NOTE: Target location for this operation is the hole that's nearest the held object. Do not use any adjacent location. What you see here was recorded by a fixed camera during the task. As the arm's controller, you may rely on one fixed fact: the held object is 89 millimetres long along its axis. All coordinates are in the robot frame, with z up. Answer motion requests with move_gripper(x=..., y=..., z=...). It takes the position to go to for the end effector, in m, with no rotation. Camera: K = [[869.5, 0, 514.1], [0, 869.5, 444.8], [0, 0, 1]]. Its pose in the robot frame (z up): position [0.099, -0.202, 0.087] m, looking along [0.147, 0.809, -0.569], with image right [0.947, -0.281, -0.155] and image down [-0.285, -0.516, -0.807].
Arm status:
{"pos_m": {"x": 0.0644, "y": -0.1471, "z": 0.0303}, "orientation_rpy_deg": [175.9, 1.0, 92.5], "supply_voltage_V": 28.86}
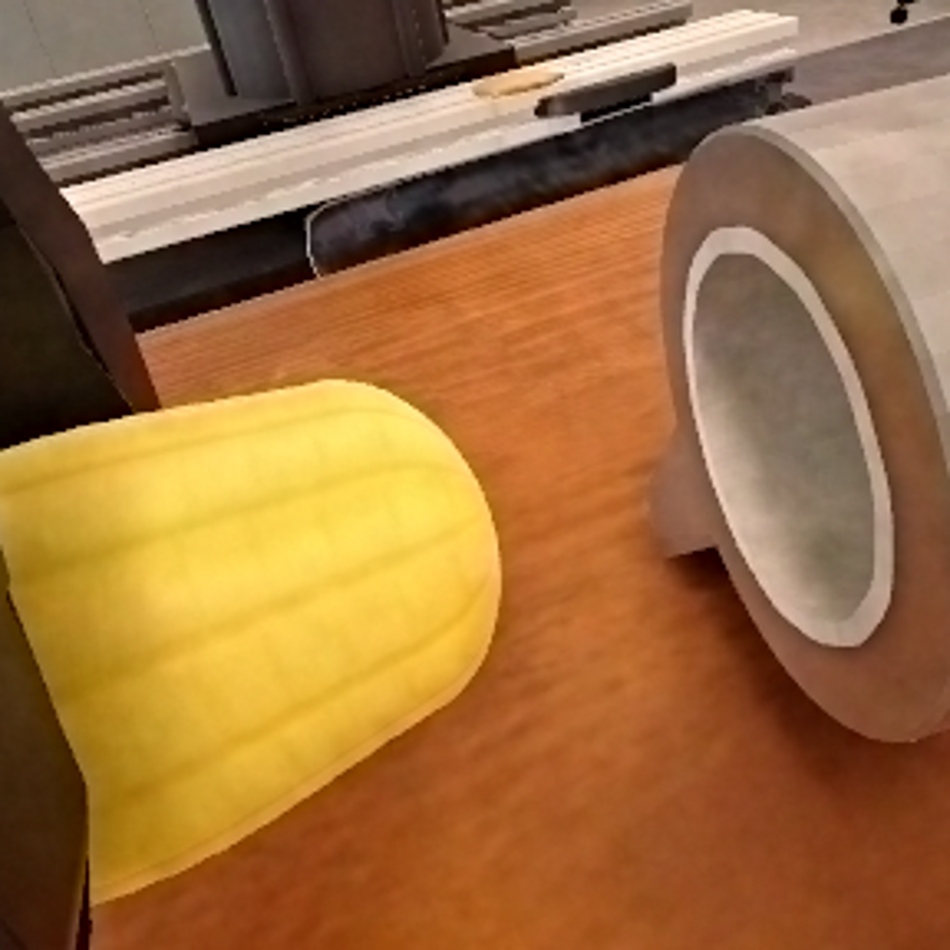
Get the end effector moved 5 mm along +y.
move_gripper(x=0.0644, y=-0.1421, z=0.0303)
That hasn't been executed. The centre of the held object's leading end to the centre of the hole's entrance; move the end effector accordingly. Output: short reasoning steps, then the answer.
Now at {"x": 0.0644, "y": -0.1471, "z": 0.0303}
Move by {"x": 0.0262, "y": -0.0013, "z": -0.0007}
x: 0.0644 + 0.0262 = 0.0906
y: -0.1471 - 0.0013 = -0.1484
z: 0.0303 - 0.0007 = 0.0296
Final answer: move_gripper(x=0.0906, y=-0.1484, z=0.0296)
